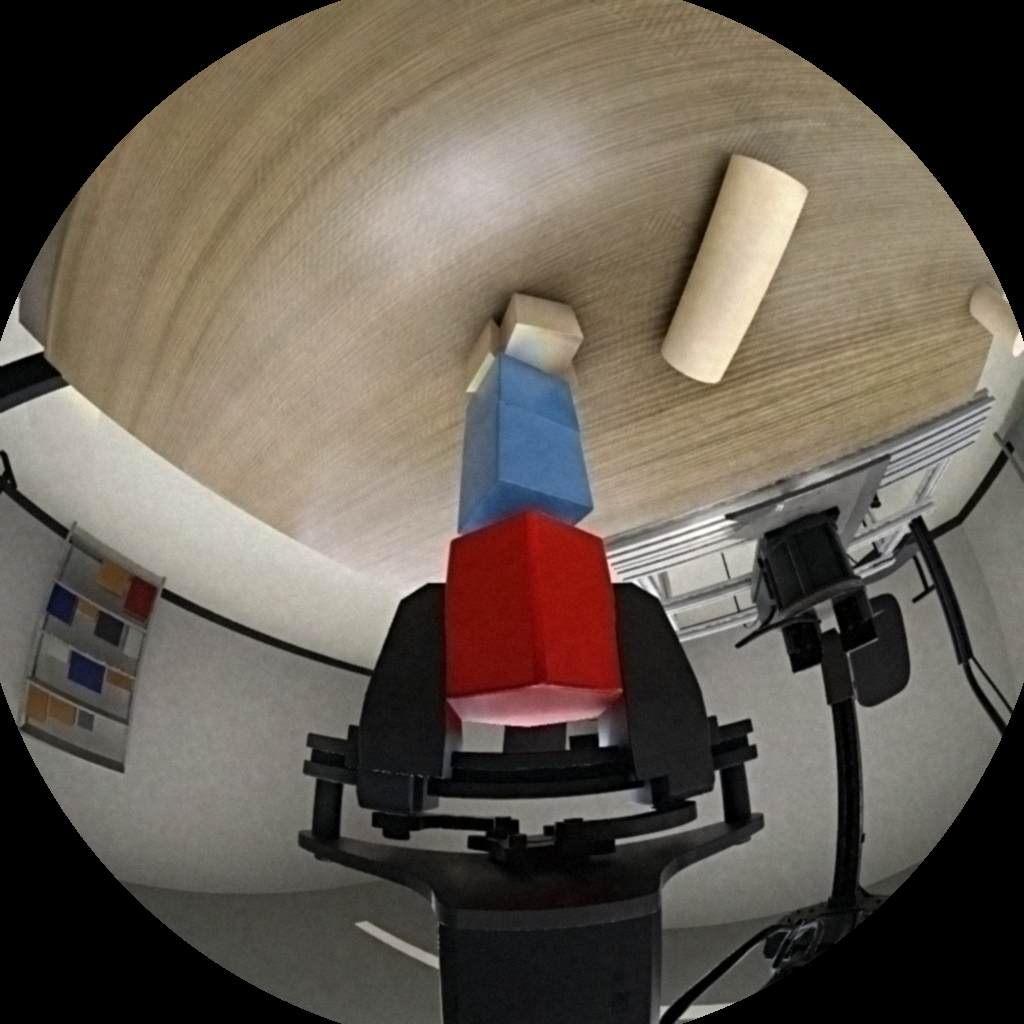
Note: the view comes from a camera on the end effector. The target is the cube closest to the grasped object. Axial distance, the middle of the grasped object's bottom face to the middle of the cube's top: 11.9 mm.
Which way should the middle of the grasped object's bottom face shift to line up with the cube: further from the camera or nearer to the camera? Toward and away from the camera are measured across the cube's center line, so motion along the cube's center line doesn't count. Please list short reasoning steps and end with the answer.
Leading end at [526, 563], cube at [523, 523]
Gap along the axis ≈ 11.9 mm
Pushed straight on, it lands at [524, 527]
Its miss has a component of 3.5 px further from the camera
Scale that way ≈ 1.88 px/mm
Offset = 3.5 / 1.88 = 1.9 mm
Answer: Nearer
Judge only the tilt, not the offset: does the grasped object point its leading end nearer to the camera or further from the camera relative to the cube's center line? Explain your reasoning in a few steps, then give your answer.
If it were straight, the grasped object would be seen about 63° from end-on
It's seen about 56° from end-on
Its tail end leans 63 - 56 = 7° nearer to the camera, so its leading end points further from the camera
Answer: Further
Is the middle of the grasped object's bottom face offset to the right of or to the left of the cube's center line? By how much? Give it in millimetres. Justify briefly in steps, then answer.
Leading end at [526, 563], cube at [523, 523]
Gap along the axis ≈ 11.9 mm
Pushed straight on, it lands at [524, 527]
Its miss has a component of 1.3 px to the right
Scale that way ≈ 3.45 px/mm
Offset = 1.3 / 3.45 = 0.4 mm
Answer: Right, 0.4 mm
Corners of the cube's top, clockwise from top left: [497, 478], [596, 509], [542, 556], [455, 536]
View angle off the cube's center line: 57 degrees
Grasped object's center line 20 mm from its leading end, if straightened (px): [530, 633]
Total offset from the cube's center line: 1.9 mm
